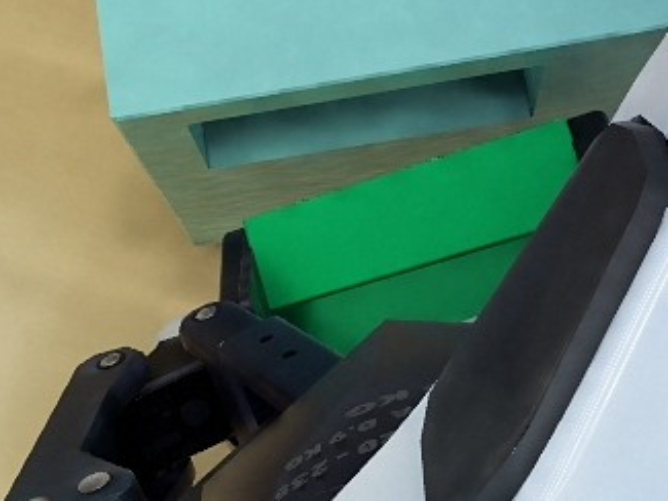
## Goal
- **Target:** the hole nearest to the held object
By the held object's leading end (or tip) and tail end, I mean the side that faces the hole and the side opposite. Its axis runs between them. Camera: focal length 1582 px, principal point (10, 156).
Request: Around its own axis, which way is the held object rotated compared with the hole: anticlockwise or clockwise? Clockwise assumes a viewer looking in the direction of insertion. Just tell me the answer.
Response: anticlockwise
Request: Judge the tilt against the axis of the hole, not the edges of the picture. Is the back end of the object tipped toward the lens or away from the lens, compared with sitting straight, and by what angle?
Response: Toward the lens, 3°
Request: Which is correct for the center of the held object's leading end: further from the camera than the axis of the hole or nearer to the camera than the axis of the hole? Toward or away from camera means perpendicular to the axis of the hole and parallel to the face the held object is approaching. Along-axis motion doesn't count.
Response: further
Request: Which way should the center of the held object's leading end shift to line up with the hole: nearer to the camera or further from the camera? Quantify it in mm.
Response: nearer, 8.3 mm
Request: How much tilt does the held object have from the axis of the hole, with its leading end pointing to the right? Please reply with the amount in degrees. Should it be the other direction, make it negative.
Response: -7
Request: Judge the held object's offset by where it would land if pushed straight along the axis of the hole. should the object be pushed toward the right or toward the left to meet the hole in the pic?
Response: toward the left
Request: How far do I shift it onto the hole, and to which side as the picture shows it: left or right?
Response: 6.4 mm to the left
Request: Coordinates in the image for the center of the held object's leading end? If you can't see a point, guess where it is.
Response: (410, 190)
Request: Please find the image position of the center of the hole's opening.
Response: (364, 120)
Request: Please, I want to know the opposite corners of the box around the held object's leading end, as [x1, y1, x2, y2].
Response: [241, 116, 575, 254]
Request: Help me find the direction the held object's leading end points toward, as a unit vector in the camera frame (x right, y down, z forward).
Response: [-0.20, -0.91, 0.36]
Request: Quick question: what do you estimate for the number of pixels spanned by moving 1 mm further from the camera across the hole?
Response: 1.4
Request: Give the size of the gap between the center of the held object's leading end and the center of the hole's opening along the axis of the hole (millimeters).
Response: 13.4 mm
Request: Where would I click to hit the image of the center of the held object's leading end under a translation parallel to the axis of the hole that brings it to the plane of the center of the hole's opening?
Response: (399, 126)
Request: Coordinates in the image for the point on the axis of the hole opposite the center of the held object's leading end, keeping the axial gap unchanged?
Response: (375, 186)
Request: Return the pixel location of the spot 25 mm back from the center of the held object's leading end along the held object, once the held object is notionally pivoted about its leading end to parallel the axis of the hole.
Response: (432, 313)
